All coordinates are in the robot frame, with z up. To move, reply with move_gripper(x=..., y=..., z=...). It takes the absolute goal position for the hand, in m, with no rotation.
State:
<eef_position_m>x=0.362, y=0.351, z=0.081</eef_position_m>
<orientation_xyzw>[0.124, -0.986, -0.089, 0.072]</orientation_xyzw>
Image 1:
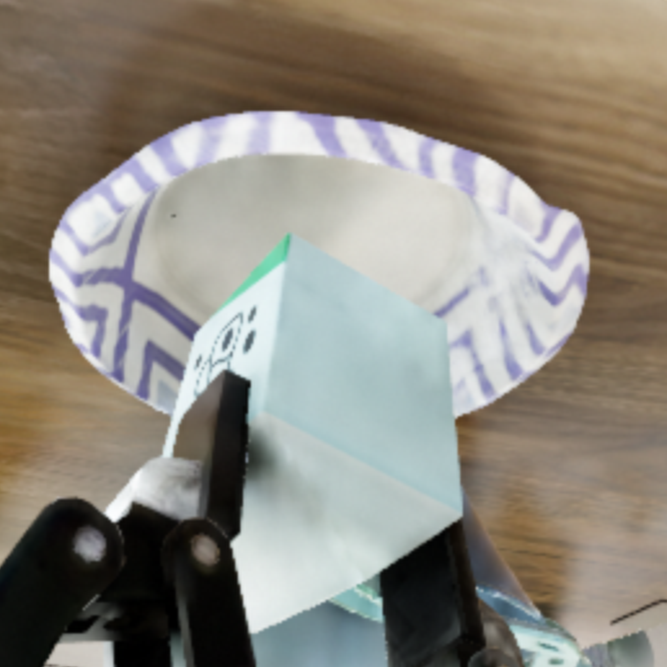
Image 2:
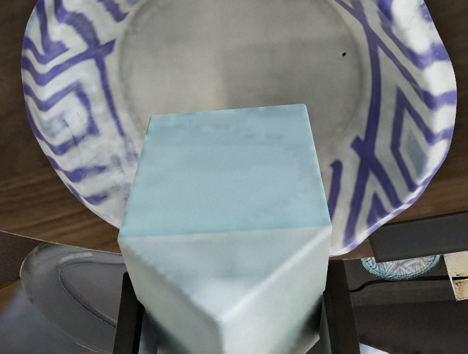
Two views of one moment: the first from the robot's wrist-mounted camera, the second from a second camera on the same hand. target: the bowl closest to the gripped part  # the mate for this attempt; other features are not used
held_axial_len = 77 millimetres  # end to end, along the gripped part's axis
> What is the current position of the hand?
x=0.362, y=0.351, z=0.081
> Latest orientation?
[0.124, -0.986, -0.089, 0.072]
